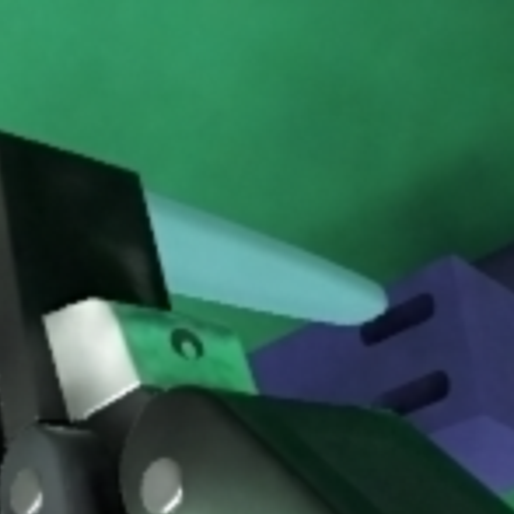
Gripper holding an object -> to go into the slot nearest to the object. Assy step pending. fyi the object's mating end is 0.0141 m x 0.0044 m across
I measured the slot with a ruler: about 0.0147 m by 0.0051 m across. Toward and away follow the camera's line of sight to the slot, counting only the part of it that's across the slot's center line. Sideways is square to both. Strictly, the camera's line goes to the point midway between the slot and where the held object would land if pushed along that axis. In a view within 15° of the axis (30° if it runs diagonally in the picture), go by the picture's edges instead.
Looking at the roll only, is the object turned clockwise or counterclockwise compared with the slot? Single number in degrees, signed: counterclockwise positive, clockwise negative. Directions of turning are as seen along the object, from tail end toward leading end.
3

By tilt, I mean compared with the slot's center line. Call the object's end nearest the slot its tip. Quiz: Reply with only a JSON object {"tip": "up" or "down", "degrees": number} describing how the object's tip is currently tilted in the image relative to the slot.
{"tip": "up", "degrees": 9}

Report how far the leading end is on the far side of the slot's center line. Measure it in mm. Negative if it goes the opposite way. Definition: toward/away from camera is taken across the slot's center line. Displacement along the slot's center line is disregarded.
0.8
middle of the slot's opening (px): (396,319)
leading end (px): (378,309)
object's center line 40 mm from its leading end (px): (192,253)
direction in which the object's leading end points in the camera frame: [0.78, 0.21, 0.59]
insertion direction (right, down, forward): [0.73, 0.35, 0.59]
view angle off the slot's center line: 42°

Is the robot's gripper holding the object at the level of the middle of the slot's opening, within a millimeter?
no
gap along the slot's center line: 4.0 mm
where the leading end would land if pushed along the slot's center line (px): (393,317)
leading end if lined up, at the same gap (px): (381,311)
